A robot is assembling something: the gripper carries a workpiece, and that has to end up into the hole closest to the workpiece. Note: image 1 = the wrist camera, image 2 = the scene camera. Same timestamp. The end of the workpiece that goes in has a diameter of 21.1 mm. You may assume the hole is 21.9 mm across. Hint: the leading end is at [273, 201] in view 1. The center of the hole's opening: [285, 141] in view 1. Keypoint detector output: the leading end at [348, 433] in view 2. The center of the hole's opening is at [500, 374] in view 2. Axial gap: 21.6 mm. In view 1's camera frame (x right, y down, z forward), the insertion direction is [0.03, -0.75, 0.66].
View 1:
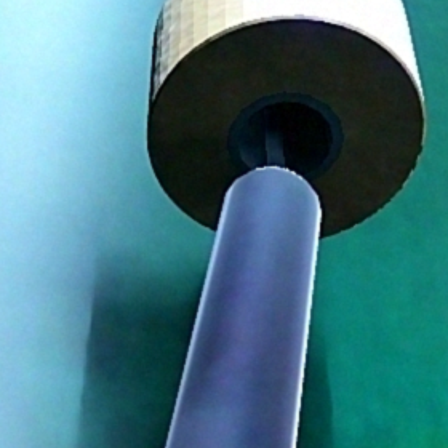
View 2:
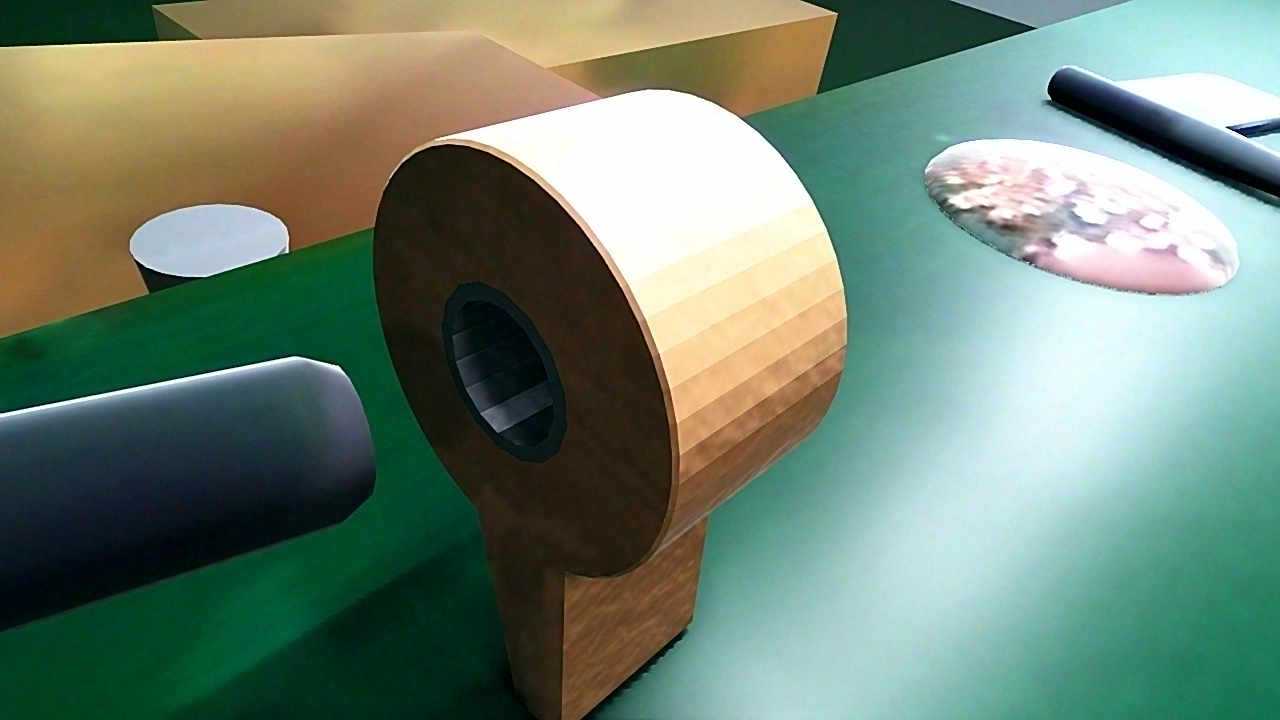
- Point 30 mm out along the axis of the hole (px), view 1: [290, 226]
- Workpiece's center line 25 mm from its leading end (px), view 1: [262, 265]
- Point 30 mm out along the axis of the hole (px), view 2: [297, 472]
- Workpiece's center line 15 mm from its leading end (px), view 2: [219, 466]
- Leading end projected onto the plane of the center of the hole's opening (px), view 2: [485, 369]
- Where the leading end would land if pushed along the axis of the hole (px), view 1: [270, 141]
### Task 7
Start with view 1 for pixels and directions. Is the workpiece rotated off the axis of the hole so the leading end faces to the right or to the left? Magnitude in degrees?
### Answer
7° right
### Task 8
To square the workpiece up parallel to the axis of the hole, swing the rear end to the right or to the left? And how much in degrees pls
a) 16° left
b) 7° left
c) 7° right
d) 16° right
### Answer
c
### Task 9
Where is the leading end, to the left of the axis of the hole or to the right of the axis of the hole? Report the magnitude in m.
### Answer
0.003 m left
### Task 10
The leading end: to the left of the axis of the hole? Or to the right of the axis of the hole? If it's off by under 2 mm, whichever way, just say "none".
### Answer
Left
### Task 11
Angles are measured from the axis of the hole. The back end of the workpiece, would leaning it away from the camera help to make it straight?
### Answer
Yes
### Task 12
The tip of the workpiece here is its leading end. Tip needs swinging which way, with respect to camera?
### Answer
Toward the camera.
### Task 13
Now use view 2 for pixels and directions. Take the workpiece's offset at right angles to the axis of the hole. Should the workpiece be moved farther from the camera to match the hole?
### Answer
No
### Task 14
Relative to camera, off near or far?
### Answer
Far
